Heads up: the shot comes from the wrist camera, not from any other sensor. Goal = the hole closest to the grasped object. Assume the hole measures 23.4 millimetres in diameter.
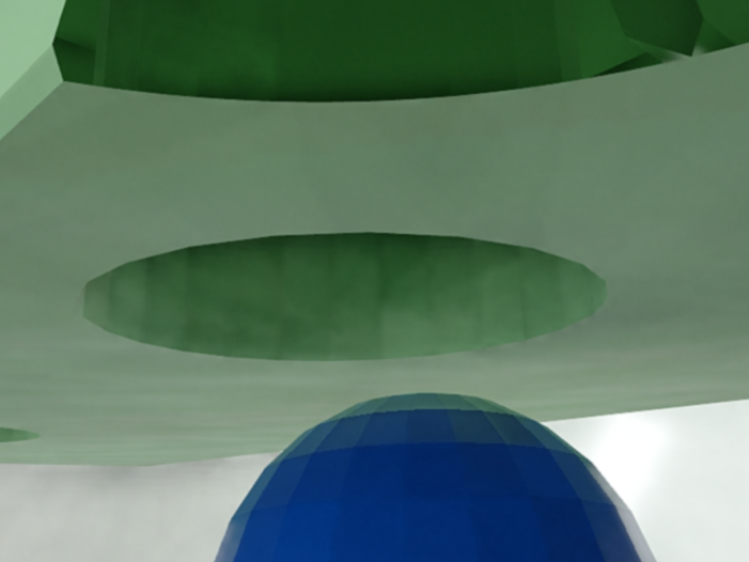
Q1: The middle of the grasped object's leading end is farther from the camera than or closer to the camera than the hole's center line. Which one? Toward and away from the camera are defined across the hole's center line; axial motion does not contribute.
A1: Farther
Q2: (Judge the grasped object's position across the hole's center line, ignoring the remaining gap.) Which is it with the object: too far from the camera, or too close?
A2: Too far from the camera, 6 mm.
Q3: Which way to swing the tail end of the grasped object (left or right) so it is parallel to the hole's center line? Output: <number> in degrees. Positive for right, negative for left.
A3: +1
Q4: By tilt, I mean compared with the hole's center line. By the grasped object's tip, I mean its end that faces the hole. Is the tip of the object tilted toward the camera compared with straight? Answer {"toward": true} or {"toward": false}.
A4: {"toward": false}
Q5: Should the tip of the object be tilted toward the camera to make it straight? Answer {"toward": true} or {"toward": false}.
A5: {"toward": true}
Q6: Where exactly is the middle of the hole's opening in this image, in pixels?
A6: (344, 316)
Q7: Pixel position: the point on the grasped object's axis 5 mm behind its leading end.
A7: (426, 499)
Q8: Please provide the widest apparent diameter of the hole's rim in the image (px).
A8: 532 px
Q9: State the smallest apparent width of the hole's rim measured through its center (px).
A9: 128 px
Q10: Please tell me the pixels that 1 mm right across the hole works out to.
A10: 21.6
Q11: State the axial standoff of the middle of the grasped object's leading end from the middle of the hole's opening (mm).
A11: 3 mm
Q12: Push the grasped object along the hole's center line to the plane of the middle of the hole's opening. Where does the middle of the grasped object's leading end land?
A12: (420, 338)
